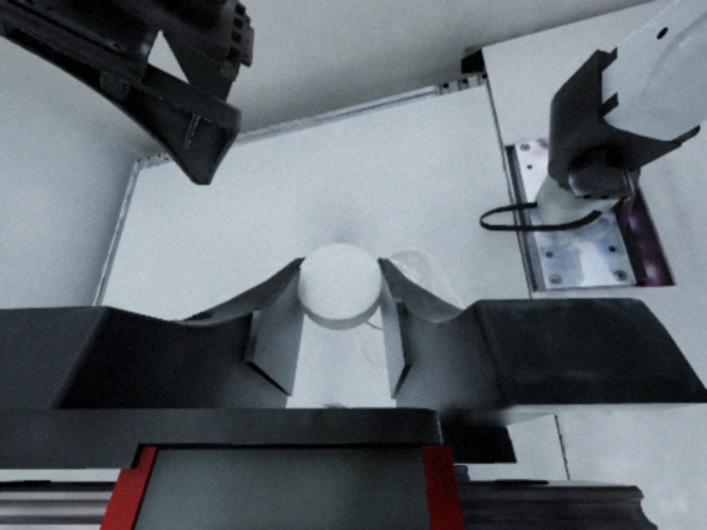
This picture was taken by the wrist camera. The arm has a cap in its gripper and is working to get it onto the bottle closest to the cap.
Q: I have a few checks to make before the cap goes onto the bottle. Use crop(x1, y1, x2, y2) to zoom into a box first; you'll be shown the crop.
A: crop(220, 210, 420, 410)
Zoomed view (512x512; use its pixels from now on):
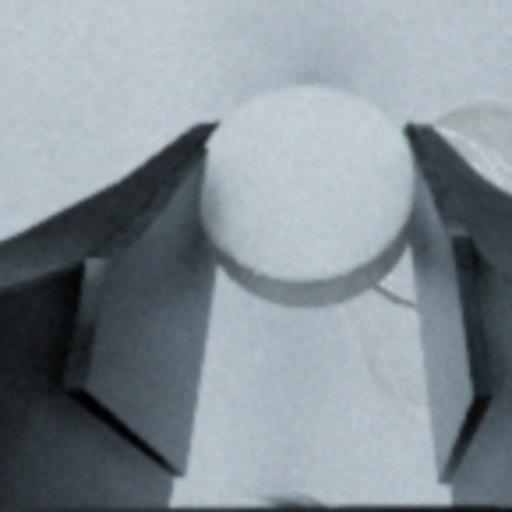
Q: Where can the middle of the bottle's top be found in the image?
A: (422, 205)
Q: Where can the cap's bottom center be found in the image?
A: (309, 206)
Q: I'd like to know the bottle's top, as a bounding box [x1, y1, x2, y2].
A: [341, 126, 509, 291]
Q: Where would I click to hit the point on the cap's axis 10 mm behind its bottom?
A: (306, 181)
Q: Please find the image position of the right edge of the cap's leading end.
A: (415, 211)
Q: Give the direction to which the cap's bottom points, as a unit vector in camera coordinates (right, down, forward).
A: [0.02, 0.52, 0.86]
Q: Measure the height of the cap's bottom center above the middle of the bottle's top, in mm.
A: 21.3
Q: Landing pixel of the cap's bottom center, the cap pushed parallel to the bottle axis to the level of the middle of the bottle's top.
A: (342, 229)
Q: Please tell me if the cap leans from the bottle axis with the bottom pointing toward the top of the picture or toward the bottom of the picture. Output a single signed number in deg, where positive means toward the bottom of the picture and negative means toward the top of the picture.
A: 12.0
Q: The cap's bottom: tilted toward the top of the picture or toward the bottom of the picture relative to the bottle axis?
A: down
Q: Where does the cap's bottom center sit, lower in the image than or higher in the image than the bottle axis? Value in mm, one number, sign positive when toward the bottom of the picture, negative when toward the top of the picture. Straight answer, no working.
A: 4.1
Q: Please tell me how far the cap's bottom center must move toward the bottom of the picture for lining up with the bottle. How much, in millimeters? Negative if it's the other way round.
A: -4.1
